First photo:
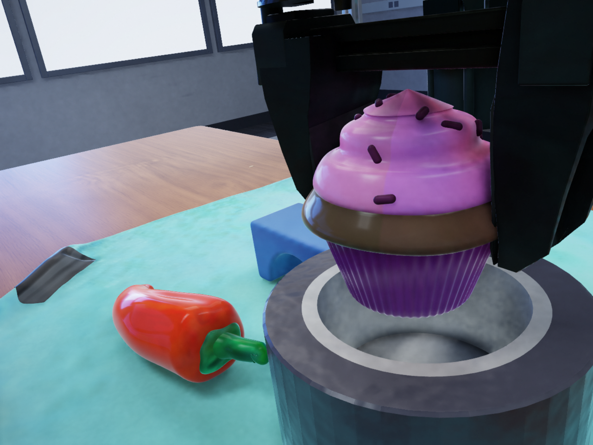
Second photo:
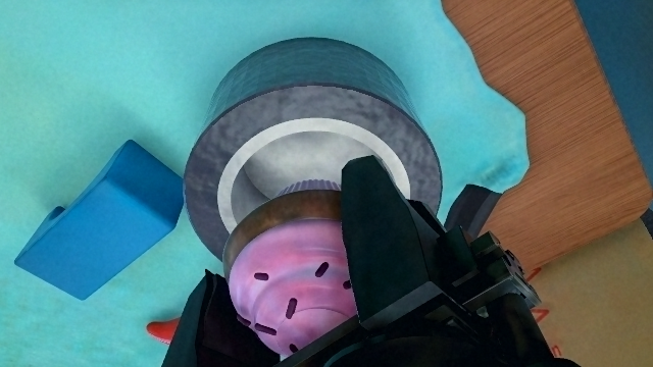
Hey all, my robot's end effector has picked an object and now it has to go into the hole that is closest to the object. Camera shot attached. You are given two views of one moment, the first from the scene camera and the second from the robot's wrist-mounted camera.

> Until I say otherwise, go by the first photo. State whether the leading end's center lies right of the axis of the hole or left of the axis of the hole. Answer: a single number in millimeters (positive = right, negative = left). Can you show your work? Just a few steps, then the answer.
Leading end at [408, 288], hole at [419, 296]
Gap along the axis ≈ 2.9 mm
Pushed straight in, it lands at [408, 298]
Its miss has a component of 10.3 px left
Scale that way ≈ 3.91 px/mm
Offset = 10.3 / 3.91 = 2.6 mm
Final answer: -2.6

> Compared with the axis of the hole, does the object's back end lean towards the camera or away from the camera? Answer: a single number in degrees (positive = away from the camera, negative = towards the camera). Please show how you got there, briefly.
If it were straight, the object would be seen about 60° from end-on
It's seen about 61° from end-on
Its back end leans 61 - 60 = 1° away from the camera, so its leading end points towards the camera
Final answer: +1

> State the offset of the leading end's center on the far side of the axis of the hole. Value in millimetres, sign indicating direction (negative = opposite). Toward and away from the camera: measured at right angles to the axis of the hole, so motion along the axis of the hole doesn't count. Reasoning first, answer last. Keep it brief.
The first photo: leading end at [408, 288], hole at [419, 296]
The second photo: leading end at [315, 216], hole at [314, 204]
Let g be the gap along the axis, d the offset away from the first photo's camera, and s the offset to the right in the first photo
s ≈ -2.6 mm
In the first photo it looks 2.0 mm out along the axis: 0.85 g + 0.52 d + 0.01 s = 2.0
In the second photo it looks 0.2 mm across the axis (right is positive): -0.98 d + 0.22 s = 0.2
Solving: g = 2.9 mm, d = -0.8 mm
Final answer: -0.8

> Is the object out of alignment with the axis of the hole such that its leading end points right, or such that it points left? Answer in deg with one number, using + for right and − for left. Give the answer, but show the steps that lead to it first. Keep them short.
Leading end at [408, 288]
50 mm back along its center line: [406, 91]
If it were straight, that would be at [401, 92]
The difference has a component of 4.9 px right
At about 4.61 px/mm, that's 4.9 / 4.61 = 1.1 mm
Its back end leans asin(1.1 / 50) = 1° that way, so its leading end points left
Final answer: -1
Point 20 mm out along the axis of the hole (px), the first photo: [417, 226]
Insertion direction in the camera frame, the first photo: [0.12, 0.92, 0.37]
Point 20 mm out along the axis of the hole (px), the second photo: [316, 247]
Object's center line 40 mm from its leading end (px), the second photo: [317, 316]
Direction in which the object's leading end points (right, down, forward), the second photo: [-0.03, -0.56, 0.83]
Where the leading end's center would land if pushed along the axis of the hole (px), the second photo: [315, 211]

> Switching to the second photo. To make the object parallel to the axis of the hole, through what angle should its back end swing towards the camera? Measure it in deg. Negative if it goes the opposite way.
-1

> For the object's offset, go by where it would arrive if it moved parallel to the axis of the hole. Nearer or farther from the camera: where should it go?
nearer

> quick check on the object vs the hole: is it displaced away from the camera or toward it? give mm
away from the camera, 2.8 mm
